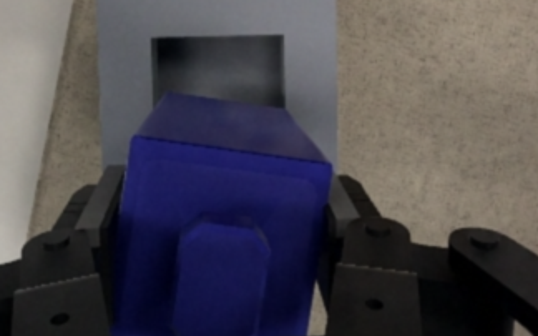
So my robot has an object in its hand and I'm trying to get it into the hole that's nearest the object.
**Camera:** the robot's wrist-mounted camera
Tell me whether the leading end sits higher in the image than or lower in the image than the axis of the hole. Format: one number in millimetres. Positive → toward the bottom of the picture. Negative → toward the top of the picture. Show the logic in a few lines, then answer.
Leading end at (217, 161), hole at (219, 102)
Gap along the axis ≈ 9.5 mm
Pushed straight in, it lands at (218, 154)
Its miss has a component of 52.4 px toward the bottom of the picture
Scale that way ≈ 2.66 px/mm
Offset = 52.4 / 2.66 = 19.7 mm
Answer: 19.7
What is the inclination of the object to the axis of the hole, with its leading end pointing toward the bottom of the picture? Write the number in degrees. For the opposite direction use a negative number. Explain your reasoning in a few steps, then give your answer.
Leading end at (217, 161)
50 mm back along its center line: (217, 208)
If it were straight, that would be at (212, 212)
The difference has a component of 4.5 px toward the top of the picture
At about 3.71 px/mm, that's 4.5 / 3.71 = 1.2 mm
Its tail end leans asin(1.2 / 50) = 1° that way, so its leading end points toward the bottom of the picture
Answer: 1
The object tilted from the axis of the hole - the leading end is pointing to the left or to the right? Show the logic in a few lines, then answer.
Leading end at (217, 161)
50 mm back along its center line: (217, 208)
If it were straight, that would be at (212, 212)
The difference has a component of 5.7 px to the right
At about 3.78 px/mm, that's 5.7 / 3.78 = 1.5 mm
Its tail end leans asin(1.5 / 50) = 2° that way, so its leading end points to the left
Answer: Left
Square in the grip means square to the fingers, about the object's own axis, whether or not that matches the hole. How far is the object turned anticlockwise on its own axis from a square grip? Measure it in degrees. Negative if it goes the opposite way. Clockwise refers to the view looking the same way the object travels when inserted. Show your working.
Across its leading end, its midline runs from (155, 152) to (278, 170)
Square in the fingers, that would run from (154, 163) to (279, 159)
So it's rolled about 10° clockwise
Answer: -10
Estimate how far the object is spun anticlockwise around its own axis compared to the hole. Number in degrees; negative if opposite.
-10
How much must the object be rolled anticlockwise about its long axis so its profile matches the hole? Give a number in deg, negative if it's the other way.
10
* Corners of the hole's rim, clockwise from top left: (150, 37), (284, 33), (286, 166), (154, 169)
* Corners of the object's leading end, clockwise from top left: (164, 90), (288, 108), (269, 231), (146, 214)
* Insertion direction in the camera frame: [-0.02, -0.05, 1.00]
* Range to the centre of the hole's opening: 20.5 cm
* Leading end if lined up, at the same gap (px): (218, 106)
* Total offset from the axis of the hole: 19.7 mm
